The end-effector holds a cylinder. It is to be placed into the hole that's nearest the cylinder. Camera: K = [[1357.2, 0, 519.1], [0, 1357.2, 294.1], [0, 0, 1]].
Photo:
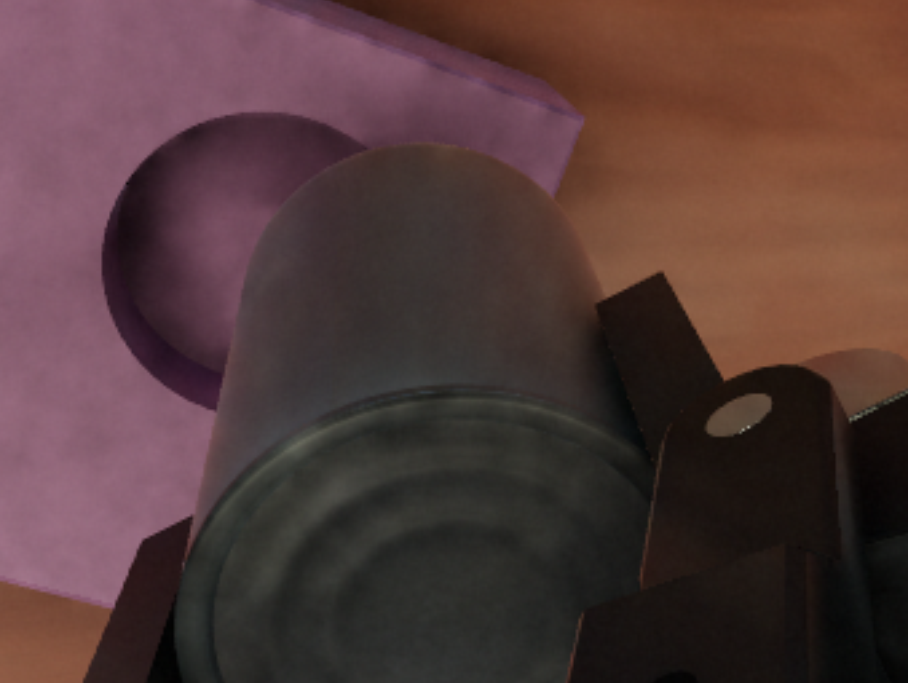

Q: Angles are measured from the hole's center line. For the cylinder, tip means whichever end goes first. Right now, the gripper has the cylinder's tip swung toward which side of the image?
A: Right

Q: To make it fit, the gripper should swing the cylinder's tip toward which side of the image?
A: Left

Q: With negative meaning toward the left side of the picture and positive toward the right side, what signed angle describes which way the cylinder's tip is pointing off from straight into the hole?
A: +2°

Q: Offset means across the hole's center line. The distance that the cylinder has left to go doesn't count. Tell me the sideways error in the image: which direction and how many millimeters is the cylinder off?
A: Right, 19.3 mm

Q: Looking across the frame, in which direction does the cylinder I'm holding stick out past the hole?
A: To the right.

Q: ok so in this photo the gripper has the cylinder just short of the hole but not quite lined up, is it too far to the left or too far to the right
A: too far to the right

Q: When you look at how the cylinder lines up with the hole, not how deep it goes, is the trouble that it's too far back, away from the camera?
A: No

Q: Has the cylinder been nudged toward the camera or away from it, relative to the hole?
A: Toward it

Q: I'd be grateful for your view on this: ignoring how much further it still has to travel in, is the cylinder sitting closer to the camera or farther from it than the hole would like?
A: closer

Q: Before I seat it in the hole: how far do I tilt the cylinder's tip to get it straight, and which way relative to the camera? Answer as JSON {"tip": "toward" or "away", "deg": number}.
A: {"tip": "away", "deg": 6}

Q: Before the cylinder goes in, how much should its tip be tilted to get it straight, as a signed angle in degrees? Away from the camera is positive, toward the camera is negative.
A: +6°

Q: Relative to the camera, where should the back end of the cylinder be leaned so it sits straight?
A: Toward the camera
